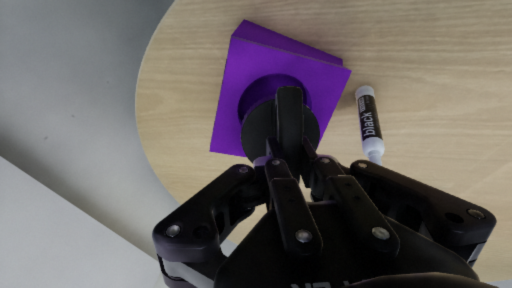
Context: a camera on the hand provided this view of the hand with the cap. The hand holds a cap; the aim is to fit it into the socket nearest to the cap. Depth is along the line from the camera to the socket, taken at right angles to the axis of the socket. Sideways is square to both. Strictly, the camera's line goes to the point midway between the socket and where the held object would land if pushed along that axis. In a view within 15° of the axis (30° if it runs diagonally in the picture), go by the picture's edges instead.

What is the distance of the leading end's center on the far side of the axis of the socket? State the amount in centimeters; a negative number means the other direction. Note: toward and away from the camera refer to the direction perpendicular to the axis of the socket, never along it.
1.40
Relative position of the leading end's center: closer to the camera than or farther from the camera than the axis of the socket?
farther
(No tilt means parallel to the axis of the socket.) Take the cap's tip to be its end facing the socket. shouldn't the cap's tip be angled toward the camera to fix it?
yes
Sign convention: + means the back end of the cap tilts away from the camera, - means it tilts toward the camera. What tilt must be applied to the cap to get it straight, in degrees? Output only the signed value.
+12
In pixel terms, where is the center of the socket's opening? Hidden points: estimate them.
(275, 111)
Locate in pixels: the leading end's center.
(277, 131)
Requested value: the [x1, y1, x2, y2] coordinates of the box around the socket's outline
[237, 73, 311, 143]
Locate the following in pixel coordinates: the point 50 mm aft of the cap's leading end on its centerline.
(286, 150)
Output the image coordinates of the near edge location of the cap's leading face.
(262, 97)
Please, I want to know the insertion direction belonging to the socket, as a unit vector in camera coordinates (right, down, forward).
[-0.11, -0.50, 0.86]
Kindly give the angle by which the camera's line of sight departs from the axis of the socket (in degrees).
25 degrees
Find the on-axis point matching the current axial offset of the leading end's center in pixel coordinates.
(277, 116)
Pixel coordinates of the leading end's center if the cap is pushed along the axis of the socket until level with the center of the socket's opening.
(275, 125)
